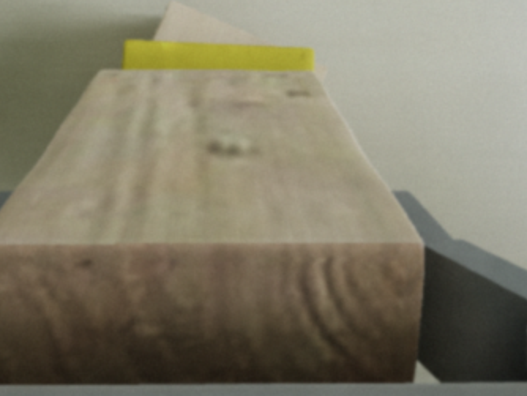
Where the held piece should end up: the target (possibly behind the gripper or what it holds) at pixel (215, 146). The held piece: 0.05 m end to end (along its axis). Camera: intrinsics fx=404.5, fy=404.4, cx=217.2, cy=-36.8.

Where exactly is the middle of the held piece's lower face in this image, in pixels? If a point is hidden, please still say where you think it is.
(206, 168)
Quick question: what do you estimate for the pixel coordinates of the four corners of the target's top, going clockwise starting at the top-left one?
(122, 38), (315, 47), (319, 267), (101, 259)
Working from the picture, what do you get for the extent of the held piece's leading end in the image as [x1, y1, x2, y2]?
[99, 67, 313, 262]
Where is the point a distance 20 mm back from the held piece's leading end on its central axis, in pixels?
(204, 233)
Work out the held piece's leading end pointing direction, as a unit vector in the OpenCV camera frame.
[-0.02, -0.12, 0.99]
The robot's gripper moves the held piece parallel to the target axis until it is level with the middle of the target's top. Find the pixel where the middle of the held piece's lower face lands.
(206, 149)
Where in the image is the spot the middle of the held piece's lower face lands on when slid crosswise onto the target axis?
(217, 163)
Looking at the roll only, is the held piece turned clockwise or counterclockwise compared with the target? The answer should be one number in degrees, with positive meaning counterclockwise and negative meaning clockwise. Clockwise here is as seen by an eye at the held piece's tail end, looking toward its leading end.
2
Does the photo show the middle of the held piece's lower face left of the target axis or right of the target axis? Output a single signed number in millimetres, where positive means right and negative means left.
-2.7
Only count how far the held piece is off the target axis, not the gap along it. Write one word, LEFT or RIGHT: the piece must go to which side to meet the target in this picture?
RIGHT
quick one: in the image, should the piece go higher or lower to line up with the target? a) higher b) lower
a
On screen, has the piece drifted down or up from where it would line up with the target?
Down
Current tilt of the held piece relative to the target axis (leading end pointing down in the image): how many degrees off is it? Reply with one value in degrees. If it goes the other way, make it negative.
-21
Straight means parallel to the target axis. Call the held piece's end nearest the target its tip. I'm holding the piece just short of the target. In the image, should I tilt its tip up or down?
Down
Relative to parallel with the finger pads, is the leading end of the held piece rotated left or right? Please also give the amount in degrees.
0°
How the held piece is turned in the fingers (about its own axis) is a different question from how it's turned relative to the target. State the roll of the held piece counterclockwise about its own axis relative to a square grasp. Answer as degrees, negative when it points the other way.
0
